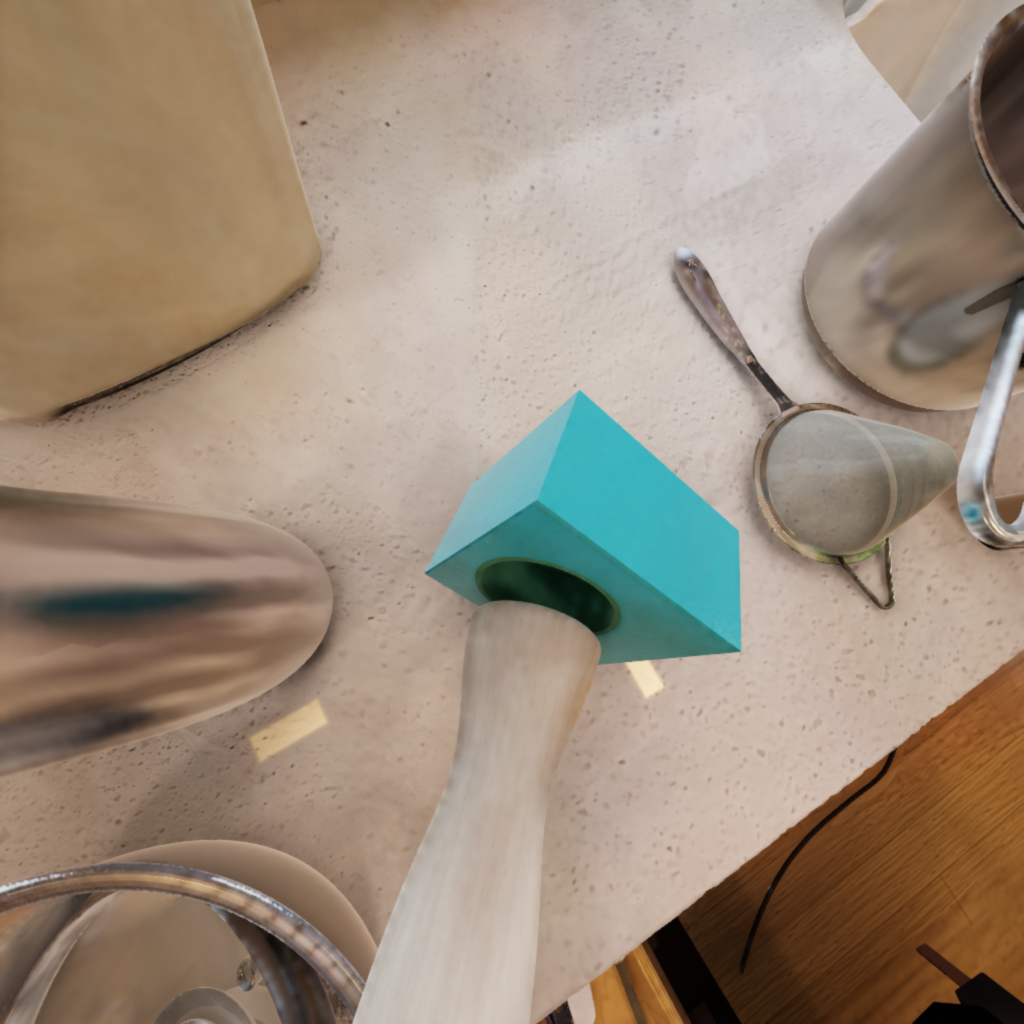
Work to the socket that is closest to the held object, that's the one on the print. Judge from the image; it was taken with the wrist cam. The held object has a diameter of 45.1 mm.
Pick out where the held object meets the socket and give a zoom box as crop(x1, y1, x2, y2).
crop(300, 370, 900, 970)
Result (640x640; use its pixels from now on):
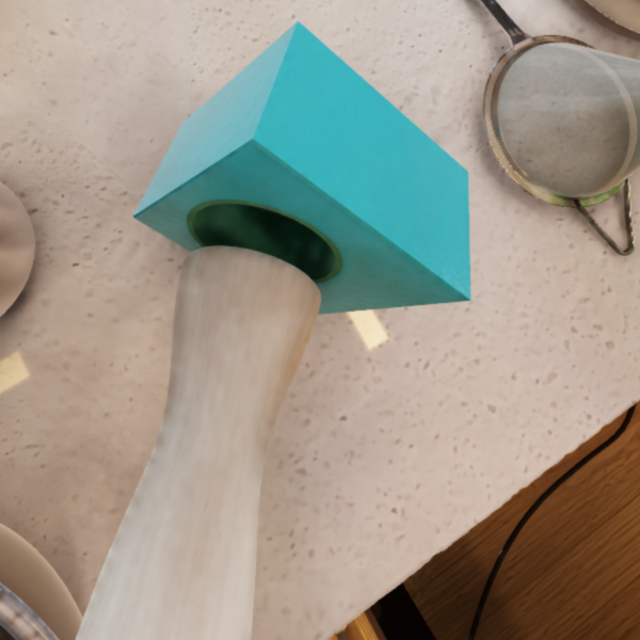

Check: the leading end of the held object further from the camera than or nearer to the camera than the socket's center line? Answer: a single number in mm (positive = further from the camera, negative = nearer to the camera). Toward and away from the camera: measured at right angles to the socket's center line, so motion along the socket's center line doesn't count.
+8

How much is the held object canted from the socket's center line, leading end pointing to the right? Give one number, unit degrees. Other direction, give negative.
-3.1

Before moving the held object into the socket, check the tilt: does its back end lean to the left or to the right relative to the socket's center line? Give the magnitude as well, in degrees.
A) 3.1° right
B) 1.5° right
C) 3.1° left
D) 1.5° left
A

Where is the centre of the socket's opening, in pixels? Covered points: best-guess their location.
(260, 246)

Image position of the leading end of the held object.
(251, 275)

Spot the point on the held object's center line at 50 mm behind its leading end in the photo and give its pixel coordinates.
(207, 458)

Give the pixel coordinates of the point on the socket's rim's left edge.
(192, 223)

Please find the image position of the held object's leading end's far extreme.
(245, 296)

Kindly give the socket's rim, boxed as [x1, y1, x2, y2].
[192, 203, 335, 281]

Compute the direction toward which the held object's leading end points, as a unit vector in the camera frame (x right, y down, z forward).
[0.27, -0.76, 0.59]

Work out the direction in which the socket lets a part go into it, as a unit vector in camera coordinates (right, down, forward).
[0.32, -0.75, 0.58]

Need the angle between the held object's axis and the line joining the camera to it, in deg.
68.5°

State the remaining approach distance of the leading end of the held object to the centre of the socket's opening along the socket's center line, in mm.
7 mm

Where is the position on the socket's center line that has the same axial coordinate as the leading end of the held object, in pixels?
(254, 265)

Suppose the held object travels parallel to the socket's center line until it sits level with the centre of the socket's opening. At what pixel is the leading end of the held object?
(257, 256)

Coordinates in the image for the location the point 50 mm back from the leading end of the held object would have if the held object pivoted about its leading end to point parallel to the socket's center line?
(197, 454)
